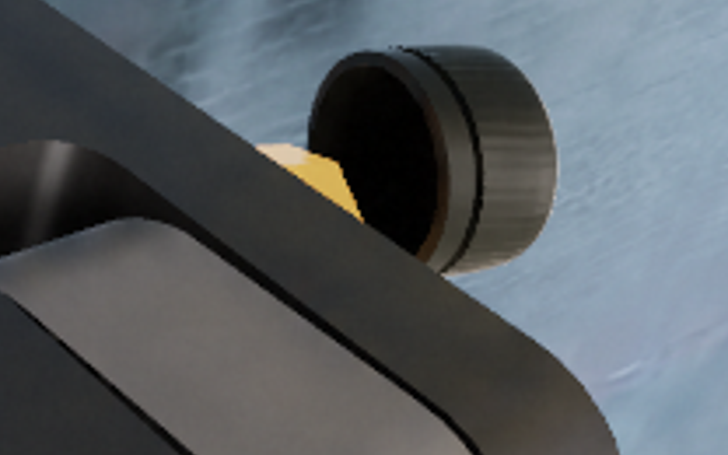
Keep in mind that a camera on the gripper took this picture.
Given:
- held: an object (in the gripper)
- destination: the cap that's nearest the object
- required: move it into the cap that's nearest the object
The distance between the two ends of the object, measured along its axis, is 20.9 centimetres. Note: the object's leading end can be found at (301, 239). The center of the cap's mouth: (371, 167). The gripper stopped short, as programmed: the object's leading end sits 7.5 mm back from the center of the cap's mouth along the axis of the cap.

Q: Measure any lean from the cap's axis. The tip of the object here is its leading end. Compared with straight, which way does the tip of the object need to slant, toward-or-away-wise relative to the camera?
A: Toward the camera
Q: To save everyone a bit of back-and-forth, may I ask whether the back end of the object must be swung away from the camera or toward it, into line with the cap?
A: Away
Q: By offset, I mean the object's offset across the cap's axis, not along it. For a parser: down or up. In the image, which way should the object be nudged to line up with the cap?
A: up
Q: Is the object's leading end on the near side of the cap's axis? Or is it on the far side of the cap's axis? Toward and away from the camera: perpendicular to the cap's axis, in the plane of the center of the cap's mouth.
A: Far side
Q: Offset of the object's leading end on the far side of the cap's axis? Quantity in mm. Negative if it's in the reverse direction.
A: 6.3
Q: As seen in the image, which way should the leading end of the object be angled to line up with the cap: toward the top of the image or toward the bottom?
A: top
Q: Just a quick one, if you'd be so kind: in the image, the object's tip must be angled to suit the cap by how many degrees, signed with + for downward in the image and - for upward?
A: -2°
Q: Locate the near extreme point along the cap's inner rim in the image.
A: (437, 156)
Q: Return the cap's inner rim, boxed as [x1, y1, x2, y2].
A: [312, 65, 438, 269]
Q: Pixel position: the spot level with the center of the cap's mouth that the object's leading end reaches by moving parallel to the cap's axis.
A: (351, 233)
